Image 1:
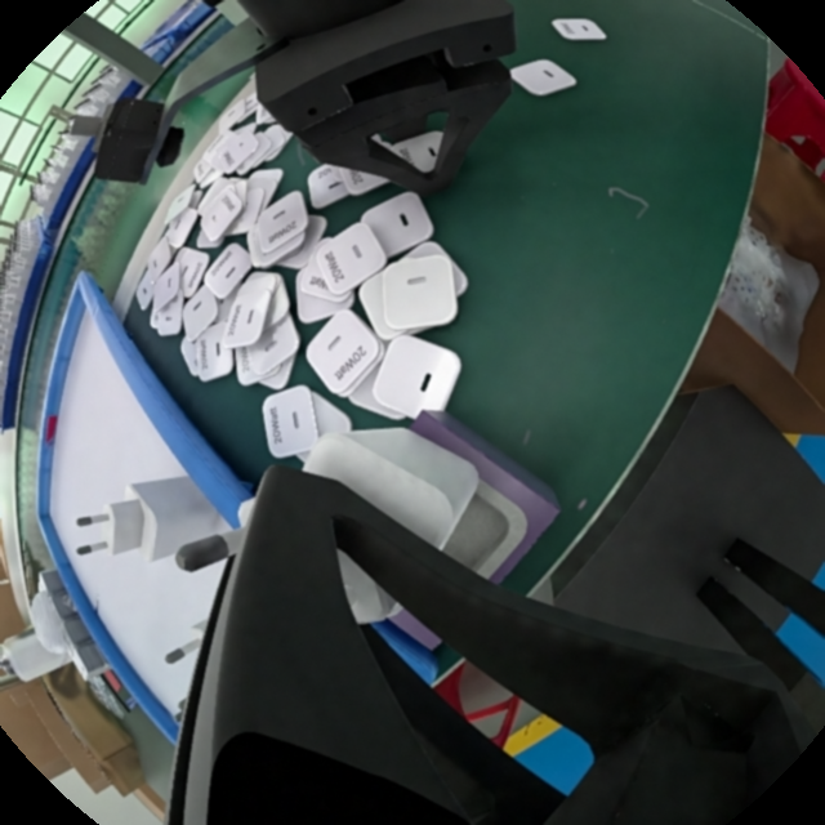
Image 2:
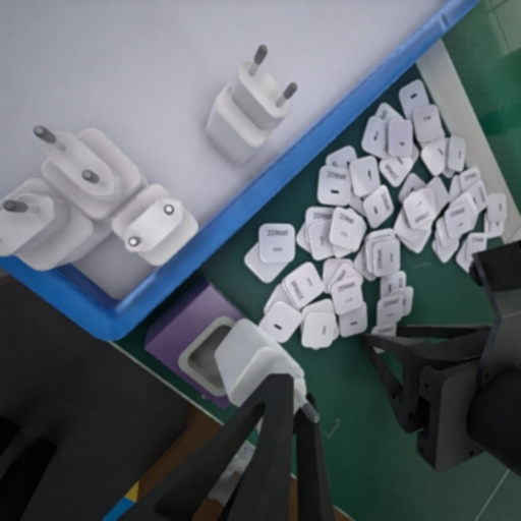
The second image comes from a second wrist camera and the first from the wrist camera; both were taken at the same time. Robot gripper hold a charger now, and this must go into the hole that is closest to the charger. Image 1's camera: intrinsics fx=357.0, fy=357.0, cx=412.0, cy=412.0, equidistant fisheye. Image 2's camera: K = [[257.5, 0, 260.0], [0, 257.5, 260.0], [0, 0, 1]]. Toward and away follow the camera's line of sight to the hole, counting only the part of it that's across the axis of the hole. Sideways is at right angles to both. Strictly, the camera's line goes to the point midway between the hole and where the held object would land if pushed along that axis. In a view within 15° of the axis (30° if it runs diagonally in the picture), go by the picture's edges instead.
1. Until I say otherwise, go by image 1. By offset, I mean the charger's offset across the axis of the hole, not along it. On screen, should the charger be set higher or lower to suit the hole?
lower
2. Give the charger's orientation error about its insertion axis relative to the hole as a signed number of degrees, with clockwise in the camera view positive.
-8°
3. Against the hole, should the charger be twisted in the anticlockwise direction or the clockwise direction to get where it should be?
clockwise
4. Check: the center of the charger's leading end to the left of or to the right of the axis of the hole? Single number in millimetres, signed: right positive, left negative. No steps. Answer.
-8.0
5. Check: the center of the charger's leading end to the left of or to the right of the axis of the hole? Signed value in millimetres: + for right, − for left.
-8.0
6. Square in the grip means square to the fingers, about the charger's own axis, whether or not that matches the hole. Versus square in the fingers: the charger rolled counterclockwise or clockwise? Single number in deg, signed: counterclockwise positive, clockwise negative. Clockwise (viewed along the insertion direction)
7
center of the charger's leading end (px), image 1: (415, 491)
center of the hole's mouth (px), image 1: (440, 532)
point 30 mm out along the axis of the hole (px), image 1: (413, 568)
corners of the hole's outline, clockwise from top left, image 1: (428, 457), (517, 523), (451, 599), (371, 537)
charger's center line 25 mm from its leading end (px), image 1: (386, 510)
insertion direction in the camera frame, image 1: [0.30, 0.01, 0.96]
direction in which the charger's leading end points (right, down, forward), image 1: [0.29, 0.02, 0.96]
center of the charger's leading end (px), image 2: (245, 348)
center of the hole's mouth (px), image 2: (222, 356)
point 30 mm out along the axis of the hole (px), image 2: (232, 382)
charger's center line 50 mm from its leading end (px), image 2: (273, 392)
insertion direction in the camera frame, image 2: [-0.32, -0.12, 0.94]
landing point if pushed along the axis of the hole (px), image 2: (244, 346)
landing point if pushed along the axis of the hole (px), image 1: (417, 490)
